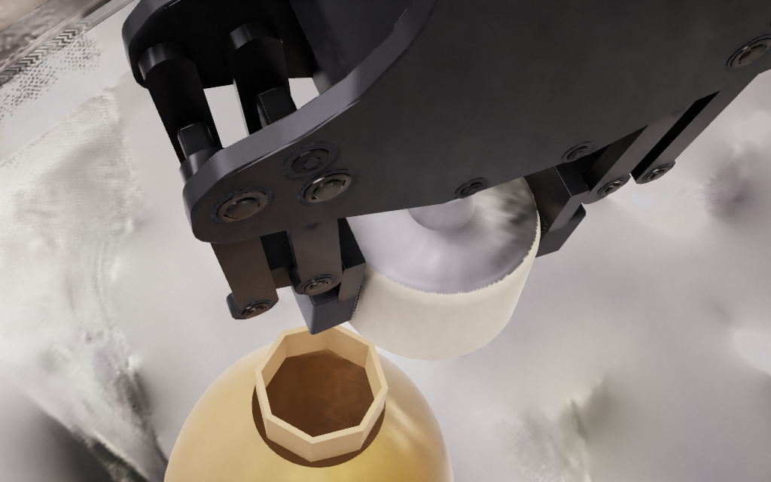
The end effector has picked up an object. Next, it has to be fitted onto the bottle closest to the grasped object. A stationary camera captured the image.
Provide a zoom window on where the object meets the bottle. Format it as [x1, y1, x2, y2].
[170, 32, 620, 482]
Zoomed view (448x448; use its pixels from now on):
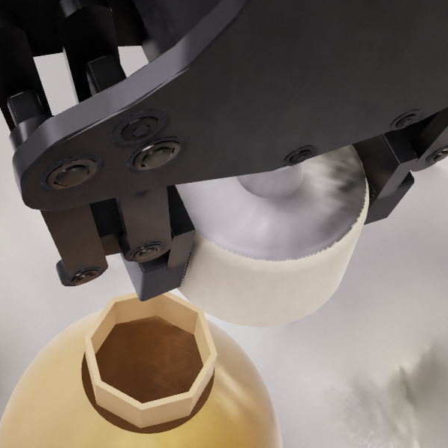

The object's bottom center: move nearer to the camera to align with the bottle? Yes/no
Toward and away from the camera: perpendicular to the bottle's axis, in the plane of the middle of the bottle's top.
yes

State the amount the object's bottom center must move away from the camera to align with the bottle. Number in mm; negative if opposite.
-5.5

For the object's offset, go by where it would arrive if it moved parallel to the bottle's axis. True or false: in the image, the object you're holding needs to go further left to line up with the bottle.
True

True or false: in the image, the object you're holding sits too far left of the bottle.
False

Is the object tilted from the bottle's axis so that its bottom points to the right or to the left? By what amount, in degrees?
1° right
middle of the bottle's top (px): x=150, y=345
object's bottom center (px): x=253, y=245
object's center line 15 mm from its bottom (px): x=263, y=202
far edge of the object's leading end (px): x=263, y=171
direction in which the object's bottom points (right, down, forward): [-0.08, 0.55, 0.83]
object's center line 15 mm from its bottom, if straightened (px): x=264, y=204
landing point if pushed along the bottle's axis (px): x=229, y=337
